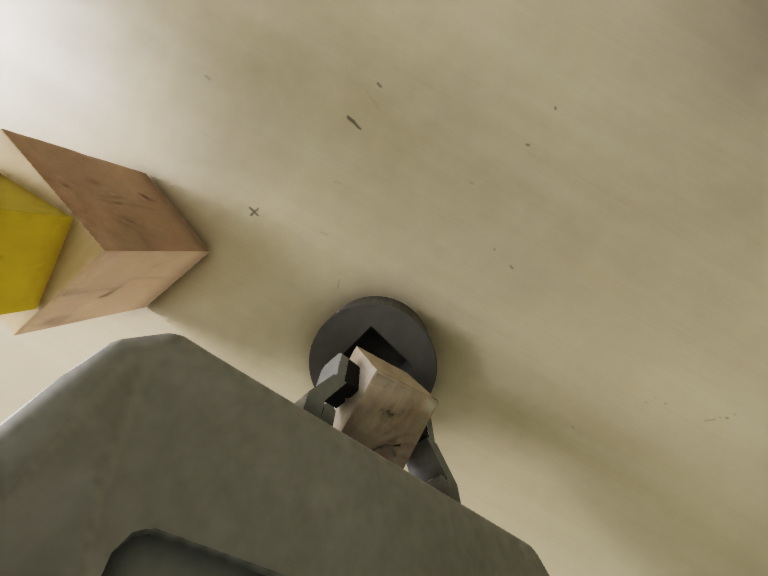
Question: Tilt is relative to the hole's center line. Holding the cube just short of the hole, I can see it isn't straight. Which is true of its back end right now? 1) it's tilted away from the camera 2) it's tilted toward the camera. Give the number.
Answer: 2

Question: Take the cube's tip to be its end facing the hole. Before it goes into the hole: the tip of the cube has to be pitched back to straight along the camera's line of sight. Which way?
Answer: Toward the lens

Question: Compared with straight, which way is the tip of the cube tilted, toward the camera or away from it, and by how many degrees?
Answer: Away from the camera, 9°

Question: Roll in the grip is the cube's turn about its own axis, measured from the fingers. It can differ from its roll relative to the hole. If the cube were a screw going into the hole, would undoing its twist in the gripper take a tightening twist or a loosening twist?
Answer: It would take a tightening twist of 8 degrees.

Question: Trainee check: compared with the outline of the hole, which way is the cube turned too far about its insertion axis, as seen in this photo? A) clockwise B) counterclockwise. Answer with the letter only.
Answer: B

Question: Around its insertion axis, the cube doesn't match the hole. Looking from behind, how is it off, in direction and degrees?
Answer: Counter-clockwise by 11°

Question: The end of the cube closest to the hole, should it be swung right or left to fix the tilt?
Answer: It should be swung right.
